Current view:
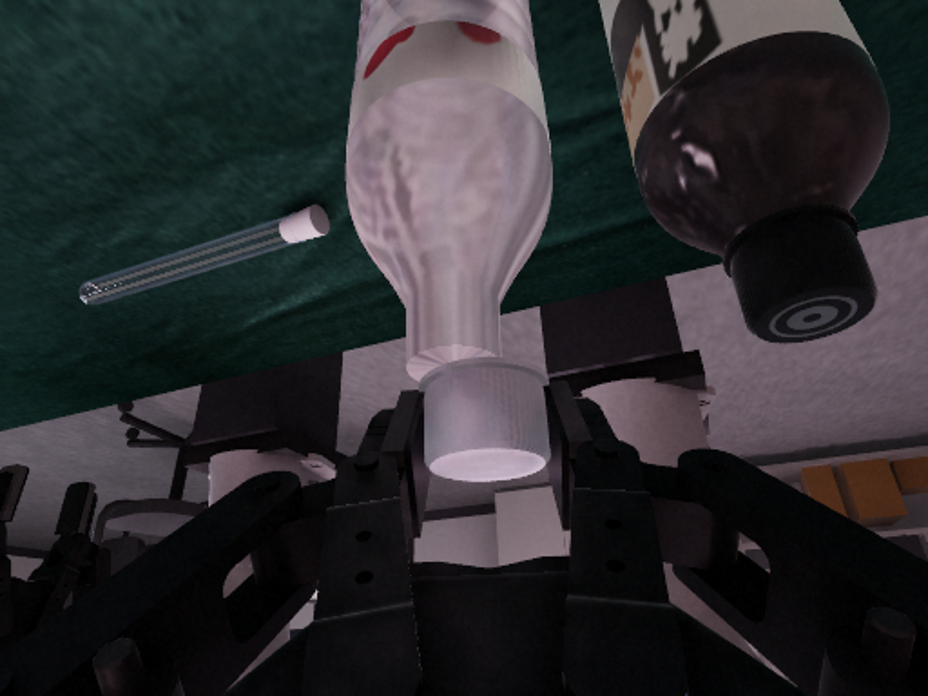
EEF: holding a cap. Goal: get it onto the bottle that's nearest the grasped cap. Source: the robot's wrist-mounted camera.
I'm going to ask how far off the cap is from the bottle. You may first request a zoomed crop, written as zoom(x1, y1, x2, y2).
zoom(320, 270, 590, 540)
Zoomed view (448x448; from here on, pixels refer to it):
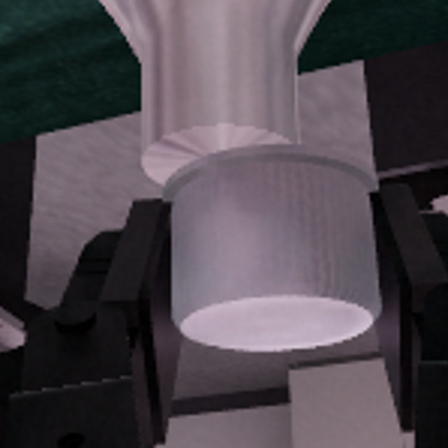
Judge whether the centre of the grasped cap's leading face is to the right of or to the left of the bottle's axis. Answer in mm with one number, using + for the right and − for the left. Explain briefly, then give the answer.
Leading end at (270, 192), bottle at (221, 163)
Gap along the axis ≈ 5.5 mm
Pushed straight on, it lands at (268, 161)
Its miss has a component of 47.3 px to the right
Scale that way ≈ 6.08 px/mm
Offset = 47.3 / 6.08 = 7.8 mm
Answer: +7.8
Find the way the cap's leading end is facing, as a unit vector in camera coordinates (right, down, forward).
[-0.03, -0.88, 0.46]
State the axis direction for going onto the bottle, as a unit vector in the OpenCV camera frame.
[-0.03, -0.88, 0.47]
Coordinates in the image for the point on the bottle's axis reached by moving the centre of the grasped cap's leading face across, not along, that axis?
(222, 194)
